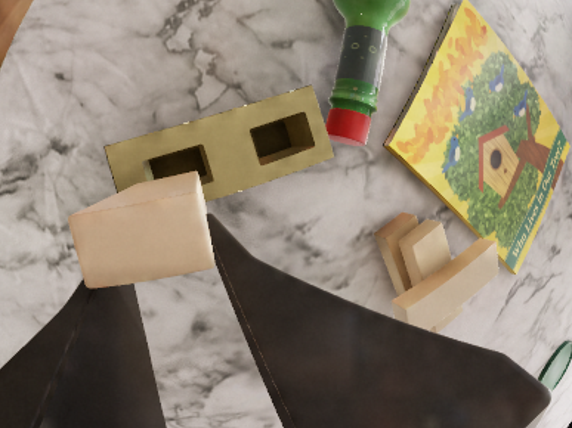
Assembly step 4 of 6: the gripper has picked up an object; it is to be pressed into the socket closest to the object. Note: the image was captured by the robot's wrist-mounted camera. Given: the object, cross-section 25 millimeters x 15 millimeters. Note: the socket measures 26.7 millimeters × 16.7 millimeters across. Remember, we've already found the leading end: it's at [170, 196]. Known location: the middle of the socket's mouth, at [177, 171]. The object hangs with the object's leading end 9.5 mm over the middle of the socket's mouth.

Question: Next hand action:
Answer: Swing the object's back end 3 degrees right, pivoting on its leading end. Twist it 3 degrees counterclockwise, as seen from its back end. Shift the object 3.0 mm right and 9.0 mm toward the top of the picture. Then slide it straight in.
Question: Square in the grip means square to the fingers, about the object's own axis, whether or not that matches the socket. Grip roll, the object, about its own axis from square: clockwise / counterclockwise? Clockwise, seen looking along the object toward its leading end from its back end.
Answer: Clockwise
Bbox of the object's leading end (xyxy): [134, 170, 206, 220]
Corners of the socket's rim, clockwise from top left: [141, 161], [202, 143], [214, 181], [152, 199]
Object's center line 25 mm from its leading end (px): [164, 205]
